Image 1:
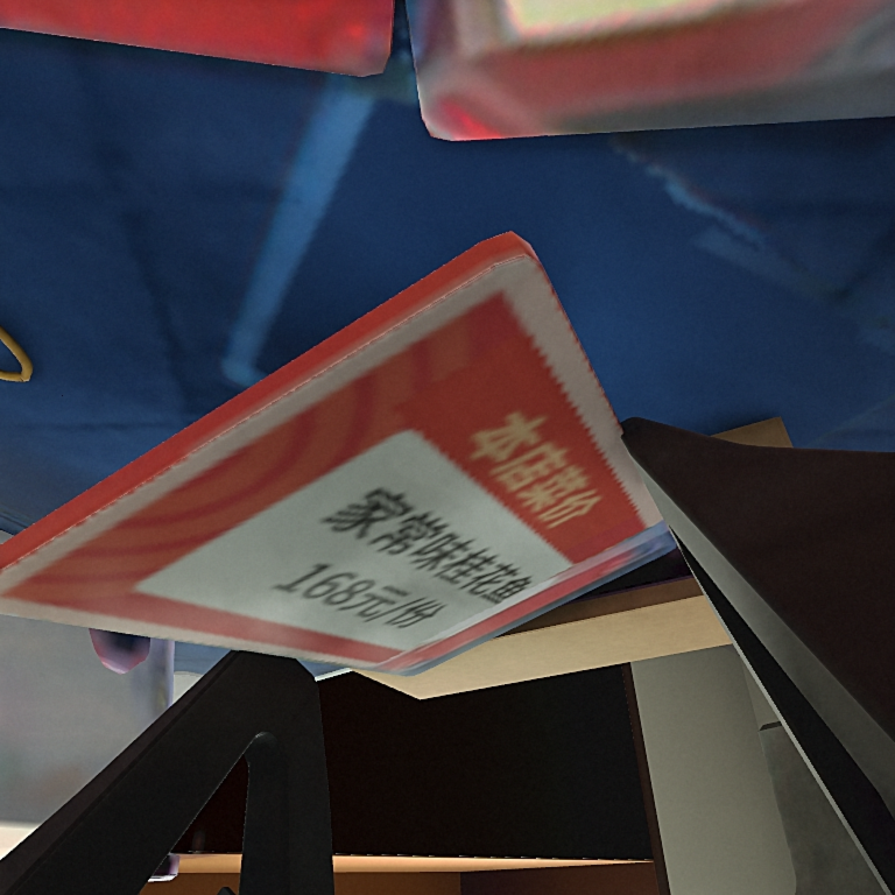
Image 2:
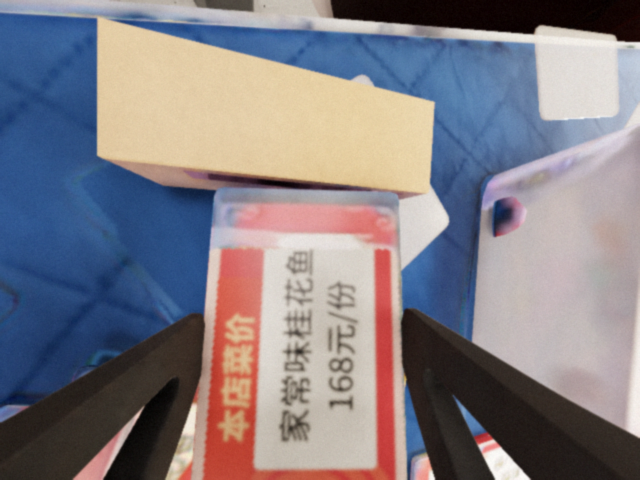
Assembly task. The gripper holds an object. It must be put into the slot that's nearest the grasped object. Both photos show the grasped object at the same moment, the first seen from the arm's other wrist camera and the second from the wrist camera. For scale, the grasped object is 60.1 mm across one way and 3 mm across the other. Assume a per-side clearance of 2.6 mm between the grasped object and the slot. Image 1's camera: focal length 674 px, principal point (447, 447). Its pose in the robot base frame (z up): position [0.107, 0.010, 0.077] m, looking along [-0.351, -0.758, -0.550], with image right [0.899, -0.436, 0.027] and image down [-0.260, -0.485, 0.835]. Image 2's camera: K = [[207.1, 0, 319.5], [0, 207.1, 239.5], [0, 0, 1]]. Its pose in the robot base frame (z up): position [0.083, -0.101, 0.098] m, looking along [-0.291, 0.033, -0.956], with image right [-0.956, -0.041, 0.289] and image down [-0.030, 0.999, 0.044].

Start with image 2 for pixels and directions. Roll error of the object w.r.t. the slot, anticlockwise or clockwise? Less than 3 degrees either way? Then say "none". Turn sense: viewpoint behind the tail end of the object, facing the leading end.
Anticlockwise
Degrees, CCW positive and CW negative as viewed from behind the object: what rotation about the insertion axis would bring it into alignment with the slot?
-14°
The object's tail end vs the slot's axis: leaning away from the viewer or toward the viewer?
Toward
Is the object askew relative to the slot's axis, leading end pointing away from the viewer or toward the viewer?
Away
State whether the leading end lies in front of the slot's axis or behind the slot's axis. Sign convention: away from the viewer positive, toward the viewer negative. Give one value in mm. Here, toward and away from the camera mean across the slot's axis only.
-5.1
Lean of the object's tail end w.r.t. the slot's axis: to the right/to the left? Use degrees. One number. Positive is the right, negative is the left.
+1
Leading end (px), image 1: (537, 608)
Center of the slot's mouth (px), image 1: (535, 588)
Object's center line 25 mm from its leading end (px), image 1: (493, 585)
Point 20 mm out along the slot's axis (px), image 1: (498, 553)
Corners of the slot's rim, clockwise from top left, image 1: (396, 602), (692, 532), (703, 572), (396, 638)
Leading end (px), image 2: (308, 190)
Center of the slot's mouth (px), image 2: (306, 186)
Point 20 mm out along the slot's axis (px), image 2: (304, 242)
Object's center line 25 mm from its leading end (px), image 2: (306, 266)
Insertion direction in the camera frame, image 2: [0.04, -1.00, -0.03]
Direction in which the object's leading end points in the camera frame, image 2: [0.02, -0.99, 0.12]
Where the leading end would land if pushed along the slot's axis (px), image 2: (308, 183)
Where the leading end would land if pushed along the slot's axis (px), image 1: (541, 612)
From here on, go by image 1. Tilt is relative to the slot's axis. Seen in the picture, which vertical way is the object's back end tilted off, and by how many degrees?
Down, 9°
